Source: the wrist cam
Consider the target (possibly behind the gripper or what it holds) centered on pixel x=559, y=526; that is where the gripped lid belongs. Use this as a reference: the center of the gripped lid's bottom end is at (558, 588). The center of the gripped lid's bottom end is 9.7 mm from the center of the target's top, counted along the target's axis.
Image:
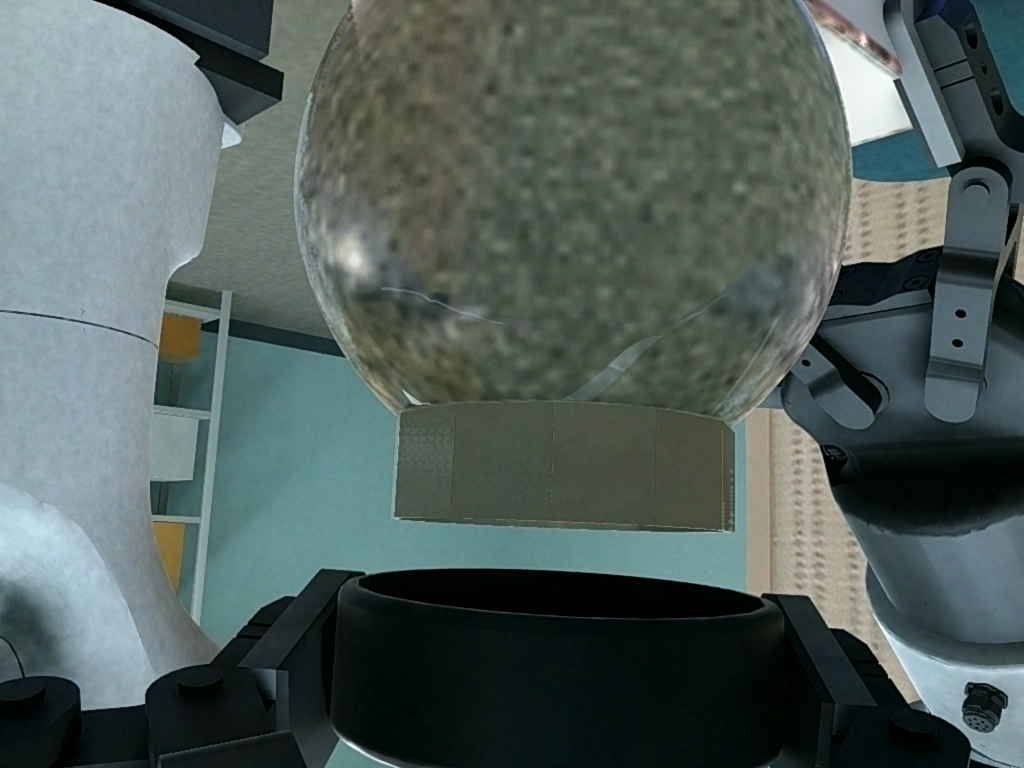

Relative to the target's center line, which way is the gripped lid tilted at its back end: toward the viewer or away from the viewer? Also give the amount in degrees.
Away, 4°
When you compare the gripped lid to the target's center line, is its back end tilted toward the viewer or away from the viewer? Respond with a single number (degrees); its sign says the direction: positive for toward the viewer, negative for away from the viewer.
-4
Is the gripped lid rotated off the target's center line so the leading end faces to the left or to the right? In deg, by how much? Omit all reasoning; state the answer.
0°
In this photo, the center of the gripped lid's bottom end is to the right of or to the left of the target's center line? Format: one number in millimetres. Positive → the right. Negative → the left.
0.2
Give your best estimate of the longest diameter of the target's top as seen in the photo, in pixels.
344 px
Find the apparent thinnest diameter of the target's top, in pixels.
9 px
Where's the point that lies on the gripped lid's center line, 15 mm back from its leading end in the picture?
(554, 690)
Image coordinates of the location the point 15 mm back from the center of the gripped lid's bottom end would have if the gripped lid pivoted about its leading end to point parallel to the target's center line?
(555, 692)
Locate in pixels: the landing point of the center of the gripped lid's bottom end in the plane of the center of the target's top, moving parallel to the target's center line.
(560, 523)
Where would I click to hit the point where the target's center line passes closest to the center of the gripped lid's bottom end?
(557, 584)
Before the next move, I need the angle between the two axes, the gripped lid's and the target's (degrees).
4°
